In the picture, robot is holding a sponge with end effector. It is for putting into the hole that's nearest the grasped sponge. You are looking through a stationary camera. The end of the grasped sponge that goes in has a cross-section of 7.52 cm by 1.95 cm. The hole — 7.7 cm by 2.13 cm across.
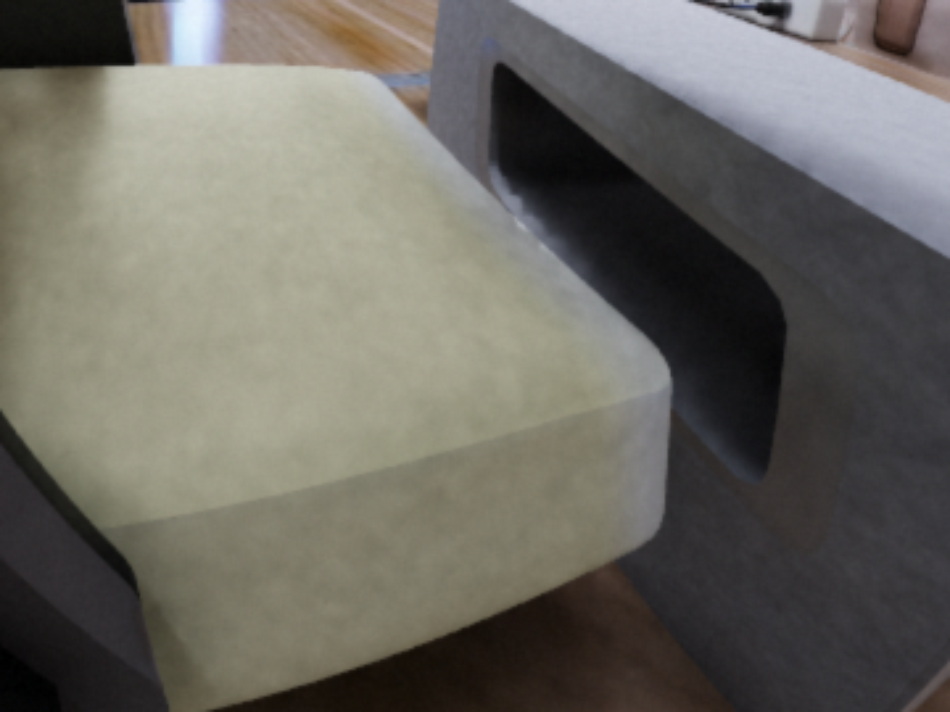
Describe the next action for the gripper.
Tilt the sponge's tail end 8.4 degrees farther from the camera, pivoting on its leading end. Move the sponge 1.1 mm up in the image and 3.0 mm farther from the camera. Then guide it straight in.

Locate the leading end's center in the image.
(476, 238)

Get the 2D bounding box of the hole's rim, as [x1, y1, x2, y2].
[488, 65, 786, 479]

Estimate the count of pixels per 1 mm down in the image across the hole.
8.1

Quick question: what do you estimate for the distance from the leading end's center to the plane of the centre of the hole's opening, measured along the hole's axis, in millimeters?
14.7 mm

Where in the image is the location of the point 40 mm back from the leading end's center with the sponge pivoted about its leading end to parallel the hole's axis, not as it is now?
(115, 265)

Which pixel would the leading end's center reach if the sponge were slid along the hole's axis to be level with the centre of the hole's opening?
(593, 226)

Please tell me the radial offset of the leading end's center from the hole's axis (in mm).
3.2 mm
